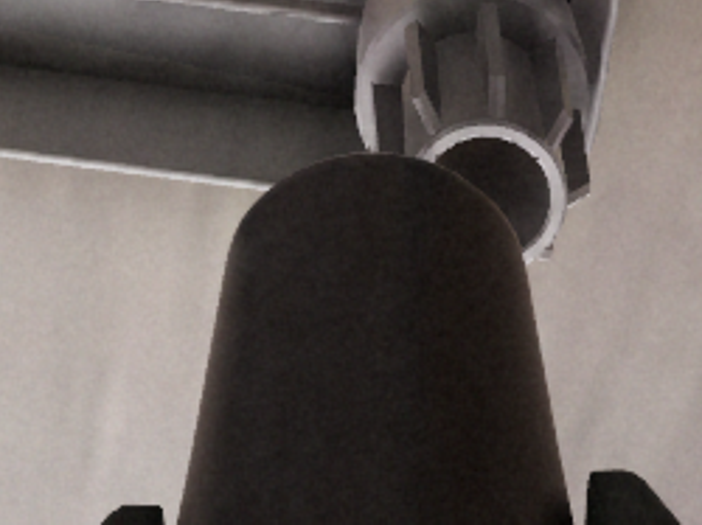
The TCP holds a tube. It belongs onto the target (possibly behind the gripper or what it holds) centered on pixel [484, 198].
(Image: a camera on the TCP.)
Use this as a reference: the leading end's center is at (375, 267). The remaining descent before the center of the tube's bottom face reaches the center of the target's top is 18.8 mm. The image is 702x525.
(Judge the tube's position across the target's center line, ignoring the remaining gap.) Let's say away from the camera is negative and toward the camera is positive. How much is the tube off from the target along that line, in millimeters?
+3.5 mm
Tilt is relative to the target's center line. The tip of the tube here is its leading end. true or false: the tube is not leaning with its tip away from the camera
true
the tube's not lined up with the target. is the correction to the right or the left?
to the right
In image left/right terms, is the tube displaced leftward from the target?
Yes
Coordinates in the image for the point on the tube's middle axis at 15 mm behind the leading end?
(375, 416)
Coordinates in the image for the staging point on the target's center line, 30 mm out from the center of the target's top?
(510, 385)
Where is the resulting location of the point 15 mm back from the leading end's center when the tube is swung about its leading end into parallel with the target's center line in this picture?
(373, 373)
